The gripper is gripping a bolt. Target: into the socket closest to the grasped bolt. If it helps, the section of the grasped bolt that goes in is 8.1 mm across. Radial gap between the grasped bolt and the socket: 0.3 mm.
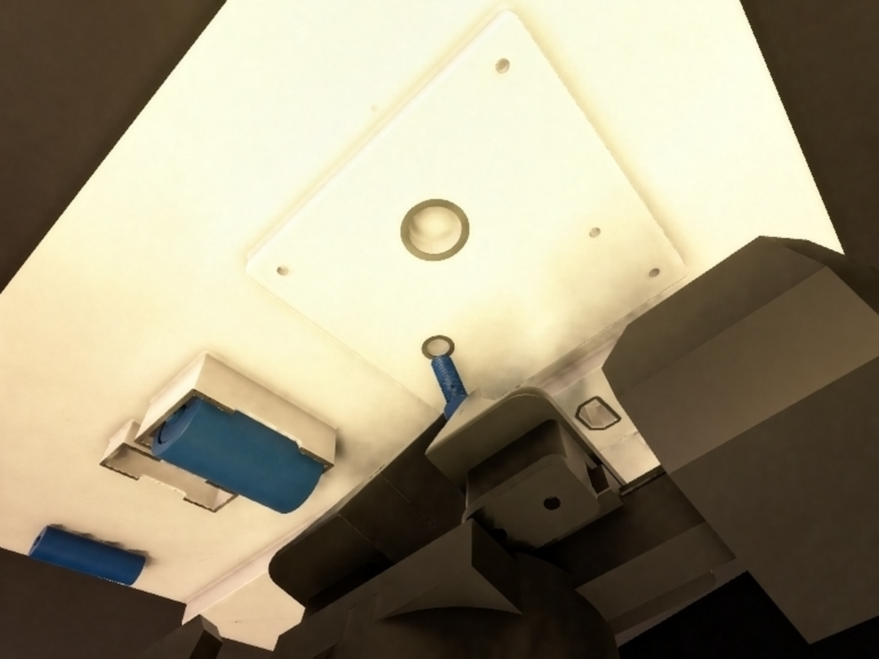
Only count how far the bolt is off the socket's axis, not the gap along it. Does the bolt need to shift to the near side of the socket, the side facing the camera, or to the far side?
near

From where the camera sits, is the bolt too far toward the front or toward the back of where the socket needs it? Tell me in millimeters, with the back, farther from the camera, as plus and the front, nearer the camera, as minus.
+4 mm

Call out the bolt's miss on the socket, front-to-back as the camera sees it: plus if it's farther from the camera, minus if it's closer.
+4 mm

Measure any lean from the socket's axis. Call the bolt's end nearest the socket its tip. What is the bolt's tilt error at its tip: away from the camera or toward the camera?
The tip is off by 13° toward the camera.

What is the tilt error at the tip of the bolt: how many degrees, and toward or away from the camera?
13° toward the camera

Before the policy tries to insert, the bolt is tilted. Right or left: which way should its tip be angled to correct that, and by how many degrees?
Right, 13 degrees

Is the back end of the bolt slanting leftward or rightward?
It slants rightward.
